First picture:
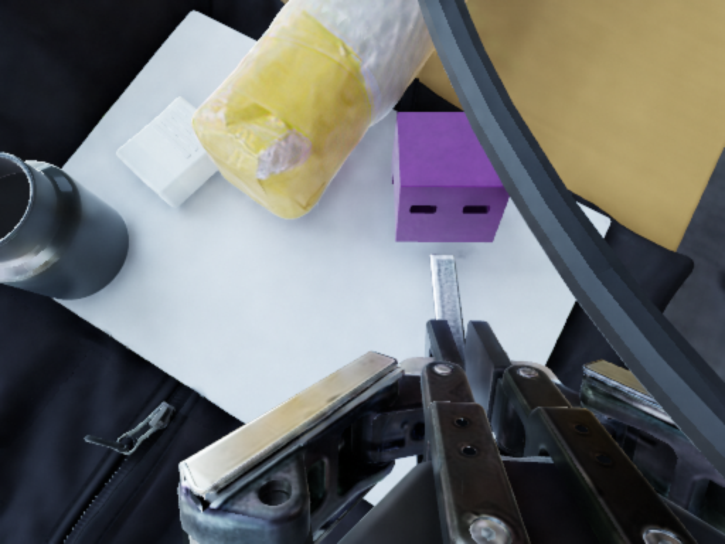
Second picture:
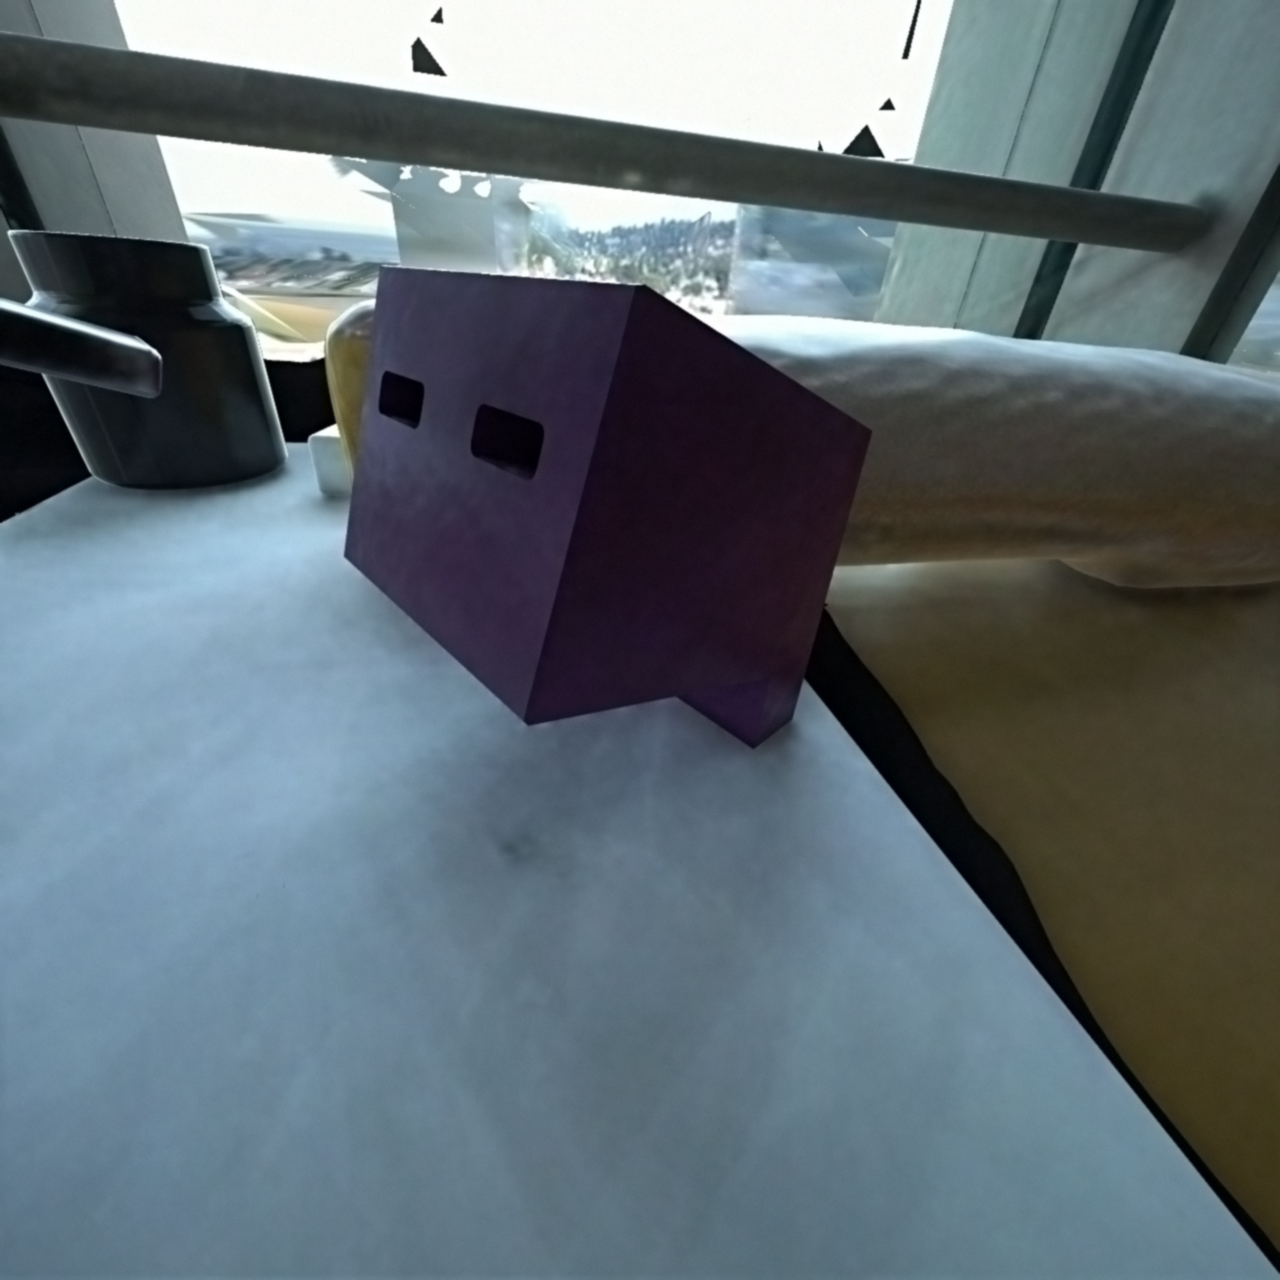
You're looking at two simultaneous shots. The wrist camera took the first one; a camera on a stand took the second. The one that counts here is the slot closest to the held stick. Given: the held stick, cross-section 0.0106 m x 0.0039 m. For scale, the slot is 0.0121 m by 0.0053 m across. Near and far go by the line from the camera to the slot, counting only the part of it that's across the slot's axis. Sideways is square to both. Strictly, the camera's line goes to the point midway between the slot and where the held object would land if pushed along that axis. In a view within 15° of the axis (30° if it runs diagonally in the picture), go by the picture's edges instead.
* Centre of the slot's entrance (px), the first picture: [423, 209]
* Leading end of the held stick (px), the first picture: [441, 256]
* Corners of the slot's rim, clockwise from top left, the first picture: [410, 205], [437, 205], [435, 213], [409, 213]
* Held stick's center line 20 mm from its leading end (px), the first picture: [446, 295]
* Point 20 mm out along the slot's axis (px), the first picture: [425, 244]
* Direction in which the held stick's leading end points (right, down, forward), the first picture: [0.01, -0.82, 0.57]
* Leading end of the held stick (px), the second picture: [154, 369]
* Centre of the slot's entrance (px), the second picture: [400, 398]
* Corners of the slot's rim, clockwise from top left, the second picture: [383, 369], [425, 383], [418, 431], [377, 412]
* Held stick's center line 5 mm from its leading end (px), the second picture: [72, 347]
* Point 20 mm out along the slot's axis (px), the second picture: [196, 342]
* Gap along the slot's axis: 23.9 mm
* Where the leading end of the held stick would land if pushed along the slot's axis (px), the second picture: [421, 432]
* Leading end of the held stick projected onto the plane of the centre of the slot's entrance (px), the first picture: [437, 213]

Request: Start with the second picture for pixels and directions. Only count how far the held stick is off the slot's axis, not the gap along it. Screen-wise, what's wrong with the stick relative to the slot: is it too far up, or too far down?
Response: It's too far down on the screen.

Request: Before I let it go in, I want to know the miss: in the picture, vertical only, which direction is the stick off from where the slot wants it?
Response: Down

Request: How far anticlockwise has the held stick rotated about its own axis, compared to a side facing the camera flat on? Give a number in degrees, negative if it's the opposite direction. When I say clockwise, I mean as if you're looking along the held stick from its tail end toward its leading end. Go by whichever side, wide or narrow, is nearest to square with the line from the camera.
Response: -5

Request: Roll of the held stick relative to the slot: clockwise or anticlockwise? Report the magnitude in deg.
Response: 0°

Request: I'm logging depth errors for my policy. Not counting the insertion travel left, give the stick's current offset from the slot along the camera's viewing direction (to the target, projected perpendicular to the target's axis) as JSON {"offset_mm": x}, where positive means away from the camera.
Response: {"offset_mm": -6.7}

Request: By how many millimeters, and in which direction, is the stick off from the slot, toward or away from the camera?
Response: 6.7 mm toward the camera

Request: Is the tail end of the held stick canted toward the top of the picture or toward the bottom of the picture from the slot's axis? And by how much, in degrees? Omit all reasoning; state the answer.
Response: Up, 1°

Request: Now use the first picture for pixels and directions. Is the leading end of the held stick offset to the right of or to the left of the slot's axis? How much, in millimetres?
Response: Right, 6.4 mm

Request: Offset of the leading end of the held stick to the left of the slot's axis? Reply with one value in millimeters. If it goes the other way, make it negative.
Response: -6.4

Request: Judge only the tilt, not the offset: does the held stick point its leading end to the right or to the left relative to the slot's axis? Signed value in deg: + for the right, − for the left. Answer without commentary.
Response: 0
